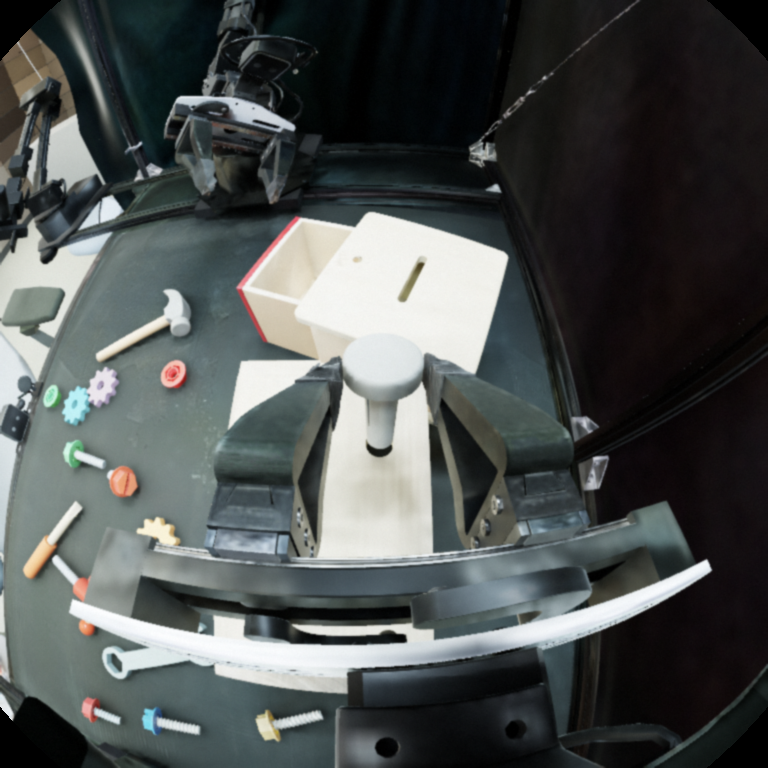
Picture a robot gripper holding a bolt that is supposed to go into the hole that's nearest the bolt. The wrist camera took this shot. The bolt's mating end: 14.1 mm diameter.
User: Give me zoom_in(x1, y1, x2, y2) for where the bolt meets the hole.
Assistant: zoom_in(300, 340, 460, 500)
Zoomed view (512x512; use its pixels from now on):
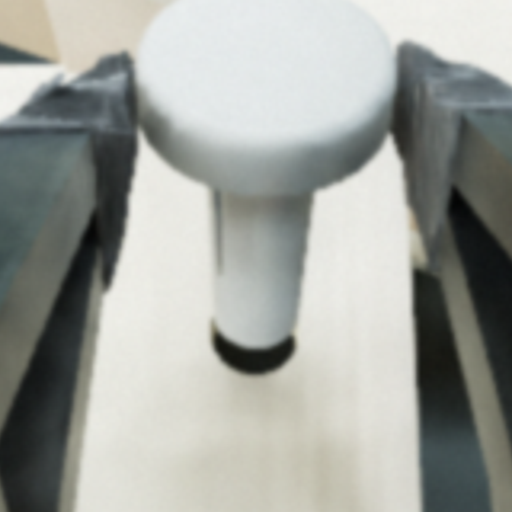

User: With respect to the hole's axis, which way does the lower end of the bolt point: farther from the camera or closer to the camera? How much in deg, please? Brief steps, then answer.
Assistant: Lower end at (255, 315)
50 mm back along its center line: (265, 82)
If it were straight, that would be at (259, 195)
The difference has a component of 124.4 px farther from the camera
At about 7.14 px/mm, that's 124.4 / 7.14 = 17.4 mm
Its rear end leans asin(17.4 / 50) = 20° that way, so its lower end points closer to the camera
Final answer: 20° closer

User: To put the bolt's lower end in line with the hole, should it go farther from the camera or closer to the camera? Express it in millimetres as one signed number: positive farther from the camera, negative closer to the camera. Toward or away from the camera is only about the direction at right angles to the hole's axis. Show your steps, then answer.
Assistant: Lower end at (255, 315), hole at (254, 331)
Gap along the axis ≈ 23.5 mm
Pushed straight in, it lands at (254, 352)
Its miss has a component of 20.8 px closer to the camera
Scale that way ≈ 5.22 px/mm
Offset = 20.8 / 5.22 = 4.0 mm
Final answer: 4.0
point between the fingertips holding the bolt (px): (263, 66)
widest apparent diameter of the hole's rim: 89 px
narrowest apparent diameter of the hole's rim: 84 px
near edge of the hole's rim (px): (253, 375)
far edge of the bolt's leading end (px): (256, 283)
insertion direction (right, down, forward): [-0.02, 0.44, 0.90]
